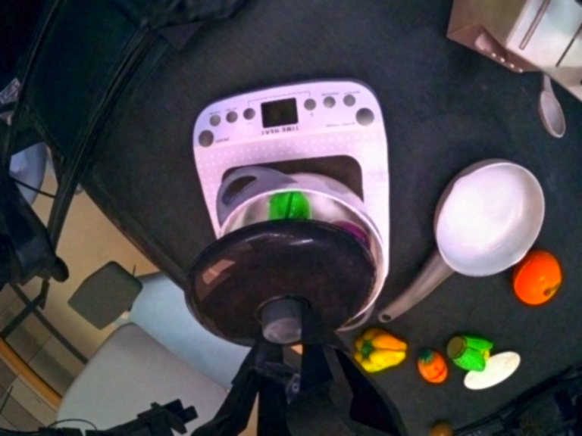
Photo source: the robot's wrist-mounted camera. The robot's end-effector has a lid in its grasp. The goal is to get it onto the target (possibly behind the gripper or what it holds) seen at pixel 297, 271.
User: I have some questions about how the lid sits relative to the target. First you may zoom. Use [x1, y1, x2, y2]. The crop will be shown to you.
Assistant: [140, 90, 480, 430]
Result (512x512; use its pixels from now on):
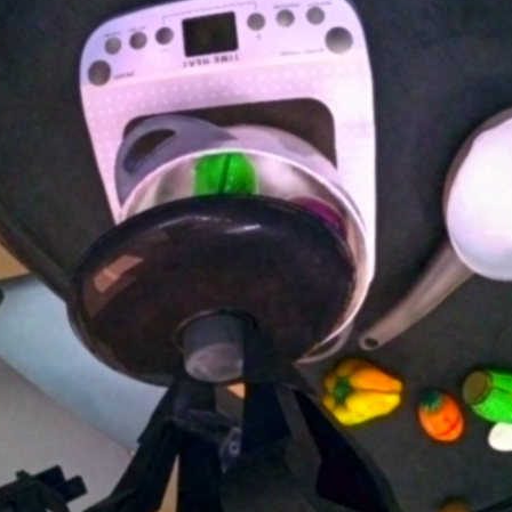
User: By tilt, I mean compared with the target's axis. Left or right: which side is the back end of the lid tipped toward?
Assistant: Right
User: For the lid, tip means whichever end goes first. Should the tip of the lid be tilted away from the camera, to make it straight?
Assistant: Yes
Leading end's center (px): (214, 308)
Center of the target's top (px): (237, 273)
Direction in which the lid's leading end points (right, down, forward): [-0.15, -0.58, 0.80]
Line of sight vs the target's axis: 37.7 degrees
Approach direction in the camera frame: [0.16, -0.43, 0.89]
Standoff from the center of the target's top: 23.8 mm
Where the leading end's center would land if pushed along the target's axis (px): (224, 273)
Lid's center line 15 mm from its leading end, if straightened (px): (207, 334)
